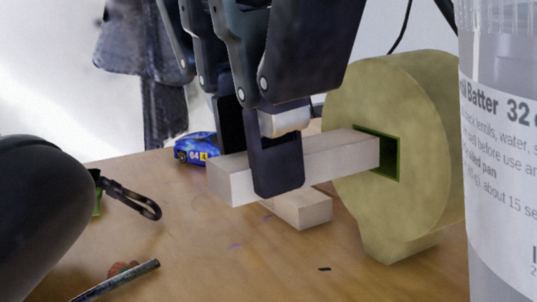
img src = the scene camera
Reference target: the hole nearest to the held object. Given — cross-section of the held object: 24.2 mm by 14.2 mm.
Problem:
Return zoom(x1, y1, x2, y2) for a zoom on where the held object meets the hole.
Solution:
zoom(210, 40, 460, 290)
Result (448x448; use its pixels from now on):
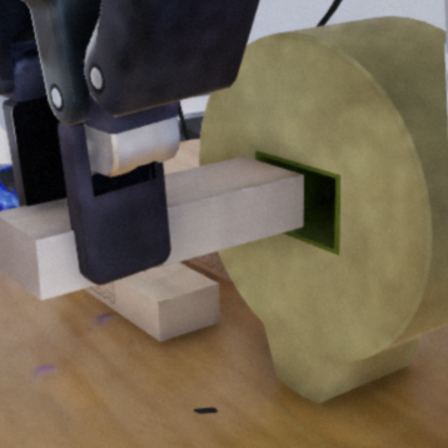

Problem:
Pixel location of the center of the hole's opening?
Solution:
[295, 200]

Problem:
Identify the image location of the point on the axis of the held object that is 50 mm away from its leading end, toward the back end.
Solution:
[112, 230]

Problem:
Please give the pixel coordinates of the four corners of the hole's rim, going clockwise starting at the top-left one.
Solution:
[259, 155], [335, 178], [334, 249], [260, 220]

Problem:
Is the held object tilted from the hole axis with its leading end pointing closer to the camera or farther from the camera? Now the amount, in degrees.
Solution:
0 degrees

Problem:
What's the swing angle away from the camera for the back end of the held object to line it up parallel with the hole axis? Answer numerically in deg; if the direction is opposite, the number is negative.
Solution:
0

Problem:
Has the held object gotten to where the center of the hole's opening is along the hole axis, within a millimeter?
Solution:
No

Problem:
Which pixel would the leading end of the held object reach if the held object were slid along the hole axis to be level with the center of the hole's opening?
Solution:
[281, 188]

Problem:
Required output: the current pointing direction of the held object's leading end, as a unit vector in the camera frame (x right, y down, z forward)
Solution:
[0.86, -0.20, 0.46]

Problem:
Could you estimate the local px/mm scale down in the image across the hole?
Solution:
3.8

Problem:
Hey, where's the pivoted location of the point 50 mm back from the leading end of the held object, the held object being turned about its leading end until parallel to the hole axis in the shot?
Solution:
[113, 233]

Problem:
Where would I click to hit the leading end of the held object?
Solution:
[273, 190]

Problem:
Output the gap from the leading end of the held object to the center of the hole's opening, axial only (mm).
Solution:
3.0 mm

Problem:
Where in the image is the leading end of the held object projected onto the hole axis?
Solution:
[287, 203]

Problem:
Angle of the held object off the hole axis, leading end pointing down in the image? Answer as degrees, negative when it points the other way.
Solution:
1

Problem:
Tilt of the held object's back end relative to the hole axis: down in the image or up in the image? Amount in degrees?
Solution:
Up, 1 degree

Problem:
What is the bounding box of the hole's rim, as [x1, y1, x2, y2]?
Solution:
[259, 155, 335, 249]

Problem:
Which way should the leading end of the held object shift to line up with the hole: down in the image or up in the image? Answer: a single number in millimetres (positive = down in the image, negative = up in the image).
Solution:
4.2

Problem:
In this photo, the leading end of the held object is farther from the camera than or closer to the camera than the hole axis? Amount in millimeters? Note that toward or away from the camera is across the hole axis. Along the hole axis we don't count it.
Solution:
Farther, 4.2 mm
